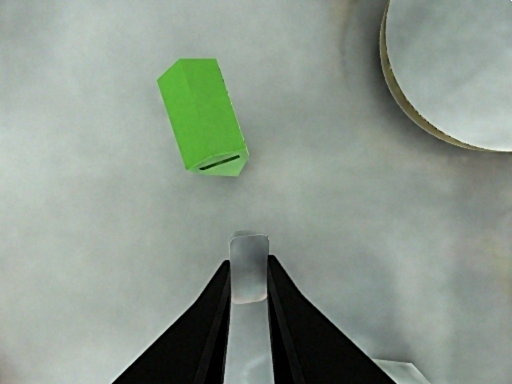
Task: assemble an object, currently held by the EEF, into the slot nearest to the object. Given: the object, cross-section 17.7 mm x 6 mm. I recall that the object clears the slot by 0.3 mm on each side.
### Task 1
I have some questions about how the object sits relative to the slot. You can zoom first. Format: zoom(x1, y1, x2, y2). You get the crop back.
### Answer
zoom(130, 70, 360, 300)
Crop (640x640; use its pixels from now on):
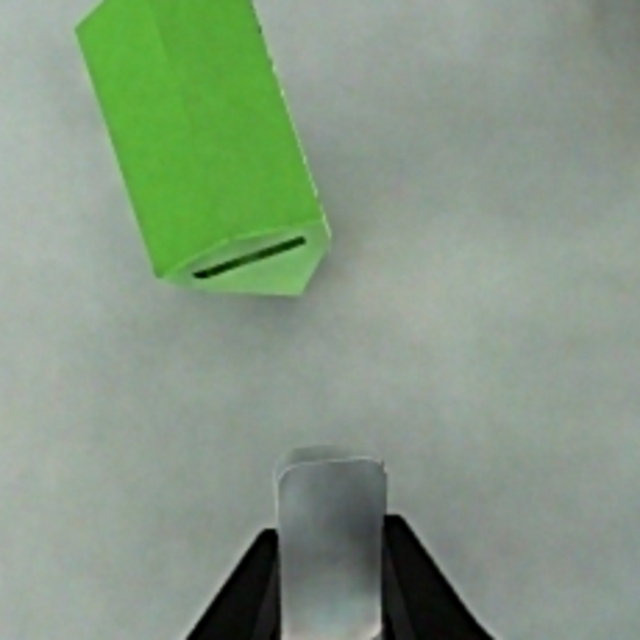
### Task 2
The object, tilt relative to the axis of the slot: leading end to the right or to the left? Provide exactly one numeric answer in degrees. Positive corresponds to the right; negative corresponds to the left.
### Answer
16
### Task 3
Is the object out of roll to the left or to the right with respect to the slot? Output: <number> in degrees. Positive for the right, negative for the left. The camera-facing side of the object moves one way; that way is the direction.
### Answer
10
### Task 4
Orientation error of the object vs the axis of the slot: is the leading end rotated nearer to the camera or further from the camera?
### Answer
Nearer
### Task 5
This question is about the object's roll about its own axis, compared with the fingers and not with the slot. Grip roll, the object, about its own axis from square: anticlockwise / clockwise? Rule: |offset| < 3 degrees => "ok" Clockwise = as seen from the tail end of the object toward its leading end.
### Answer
Clockwise
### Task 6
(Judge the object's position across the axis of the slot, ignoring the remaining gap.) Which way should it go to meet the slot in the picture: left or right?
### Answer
Left
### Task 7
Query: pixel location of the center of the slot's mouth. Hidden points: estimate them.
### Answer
(250, 258)
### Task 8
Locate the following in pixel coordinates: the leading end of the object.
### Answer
(330, 451)
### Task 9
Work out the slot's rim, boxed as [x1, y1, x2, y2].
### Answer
[190, 235, 307, 279]
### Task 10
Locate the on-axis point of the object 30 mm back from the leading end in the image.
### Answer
(330, 607)
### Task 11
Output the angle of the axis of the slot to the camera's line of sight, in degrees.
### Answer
78 degrees
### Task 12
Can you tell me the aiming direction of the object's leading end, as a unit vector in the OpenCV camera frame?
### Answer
[0.01, -0.95, -0.32]
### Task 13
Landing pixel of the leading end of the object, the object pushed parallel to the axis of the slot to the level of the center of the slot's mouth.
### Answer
(263, 253)
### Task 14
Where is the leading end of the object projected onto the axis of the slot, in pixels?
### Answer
(316, 456)
